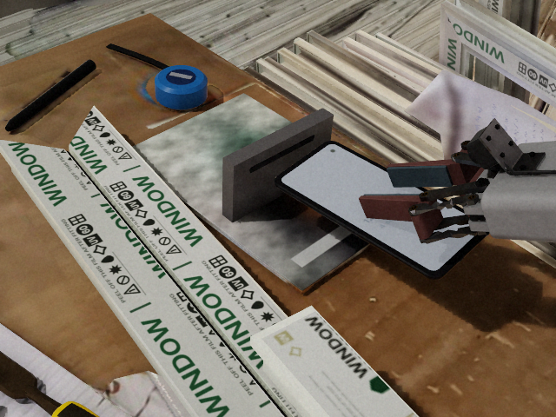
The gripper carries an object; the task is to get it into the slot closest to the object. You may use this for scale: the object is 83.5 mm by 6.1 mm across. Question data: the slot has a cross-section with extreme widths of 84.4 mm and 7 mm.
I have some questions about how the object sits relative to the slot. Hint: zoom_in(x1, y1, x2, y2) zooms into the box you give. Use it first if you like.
zoom_in(210, 10, 550, 350)
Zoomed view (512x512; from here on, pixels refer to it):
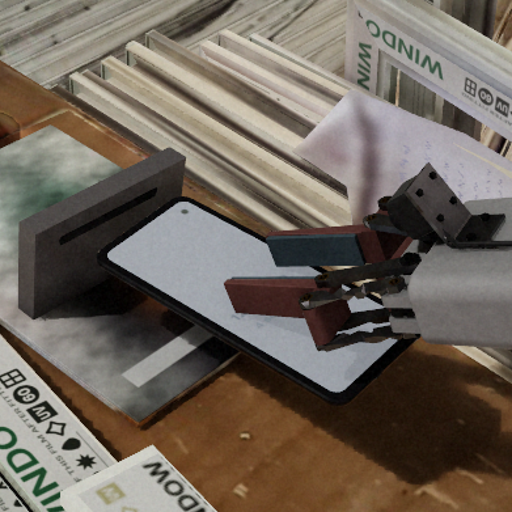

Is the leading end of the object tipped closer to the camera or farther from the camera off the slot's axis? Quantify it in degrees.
0°

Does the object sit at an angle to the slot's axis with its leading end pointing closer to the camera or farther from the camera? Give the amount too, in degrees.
0°

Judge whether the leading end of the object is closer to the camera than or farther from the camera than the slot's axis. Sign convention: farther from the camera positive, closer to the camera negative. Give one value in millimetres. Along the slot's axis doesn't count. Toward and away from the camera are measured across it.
+0.3

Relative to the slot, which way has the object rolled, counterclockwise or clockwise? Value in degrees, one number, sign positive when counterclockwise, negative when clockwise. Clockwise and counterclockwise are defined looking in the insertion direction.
+5

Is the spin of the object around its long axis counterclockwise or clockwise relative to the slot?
Counterclockwise

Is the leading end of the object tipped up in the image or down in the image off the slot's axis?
Down

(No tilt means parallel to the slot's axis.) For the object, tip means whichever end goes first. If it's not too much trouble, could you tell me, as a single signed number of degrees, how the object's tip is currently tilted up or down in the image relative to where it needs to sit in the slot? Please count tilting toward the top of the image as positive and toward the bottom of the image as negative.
-4°

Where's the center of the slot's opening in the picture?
[109, 215]

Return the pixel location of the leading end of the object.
[136, 226]

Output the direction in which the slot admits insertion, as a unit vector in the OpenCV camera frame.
[-0.68, -0.51, 0.53]

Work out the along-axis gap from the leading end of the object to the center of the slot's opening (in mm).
20.7 mm

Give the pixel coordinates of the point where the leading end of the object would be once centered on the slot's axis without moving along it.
[132, 231]

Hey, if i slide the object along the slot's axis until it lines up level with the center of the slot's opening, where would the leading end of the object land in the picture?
[113, 210]

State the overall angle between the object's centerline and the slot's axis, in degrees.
4°
